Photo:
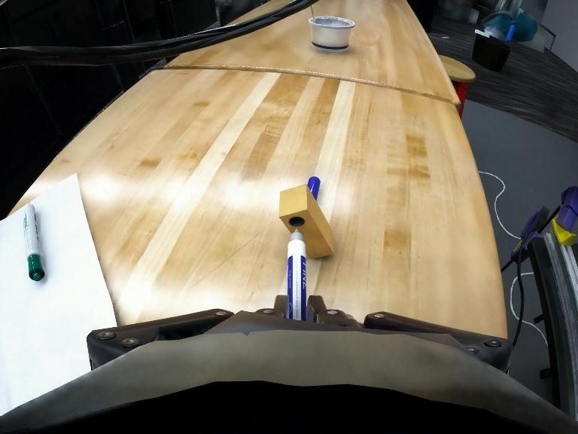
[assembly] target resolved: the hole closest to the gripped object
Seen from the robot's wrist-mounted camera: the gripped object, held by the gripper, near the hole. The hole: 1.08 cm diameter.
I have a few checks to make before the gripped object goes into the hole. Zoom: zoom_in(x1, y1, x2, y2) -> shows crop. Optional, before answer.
zoom_in(250, 200, 350, 300)
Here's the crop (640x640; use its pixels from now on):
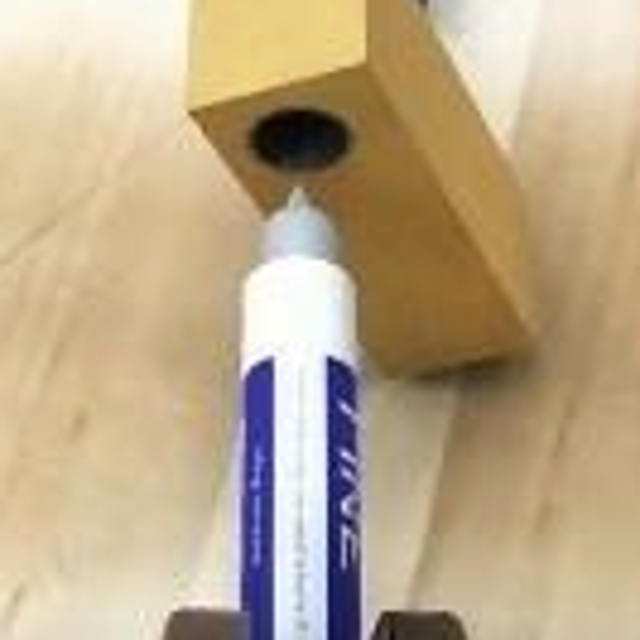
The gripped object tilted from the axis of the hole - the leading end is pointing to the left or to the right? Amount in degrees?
0 degrees
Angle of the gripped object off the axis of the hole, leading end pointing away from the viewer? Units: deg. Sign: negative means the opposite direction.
5
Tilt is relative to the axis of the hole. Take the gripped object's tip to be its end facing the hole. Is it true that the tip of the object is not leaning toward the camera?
Yes
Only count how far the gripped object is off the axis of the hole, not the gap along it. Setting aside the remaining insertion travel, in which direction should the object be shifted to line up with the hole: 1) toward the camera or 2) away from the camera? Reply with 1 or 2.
1
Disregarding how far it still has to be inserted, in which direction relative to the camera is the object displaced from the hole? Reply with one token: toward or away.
away
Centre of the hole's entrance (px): (299, 141)
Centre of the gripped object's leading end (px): (298, 187)
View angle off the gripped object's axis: 48 degrees
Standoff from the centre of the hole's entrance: 3.8 mm
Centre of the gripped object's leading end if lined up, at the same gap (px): (299, 168)
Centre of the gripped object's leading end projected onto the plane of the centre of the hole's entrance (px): (298, 159)
